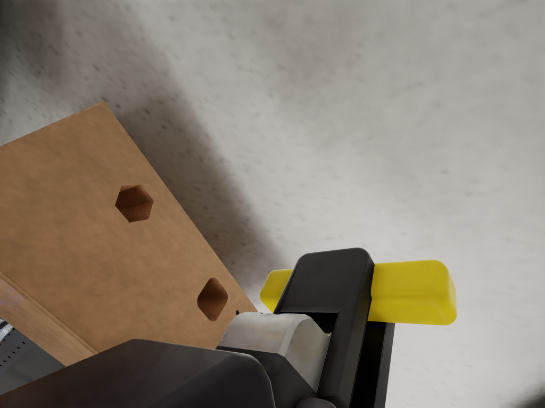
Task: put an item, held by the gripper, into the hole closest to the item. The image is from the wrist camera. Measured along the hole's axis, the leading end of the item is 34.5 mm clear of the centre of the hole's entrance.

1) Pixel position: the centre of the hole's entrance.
(213,299)
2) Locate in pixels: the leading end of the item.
(270,292)
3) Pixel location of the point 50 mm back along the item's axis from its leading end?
(438,291)
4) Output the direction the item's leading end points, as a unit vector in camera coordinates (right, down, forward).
[-0.77, 0.19, 0.62]
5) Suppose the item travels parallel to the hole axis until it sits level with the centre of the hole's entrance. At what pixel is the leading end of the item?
(198,294)
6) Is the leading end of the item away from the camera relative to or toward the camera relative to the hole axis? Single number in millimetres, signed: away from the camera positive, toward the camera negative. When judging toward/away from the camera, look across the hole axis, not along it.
-8
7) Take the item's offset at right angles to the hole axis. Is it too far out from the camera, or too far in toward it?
Too far in toward the camera, 8 mm.
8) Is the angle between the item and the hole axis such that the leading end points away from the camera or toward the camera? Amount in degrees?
away, 6°
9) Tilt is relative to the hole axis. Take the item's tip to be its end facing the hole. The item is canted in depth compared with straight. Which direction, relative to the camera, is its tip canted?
Away from the camera
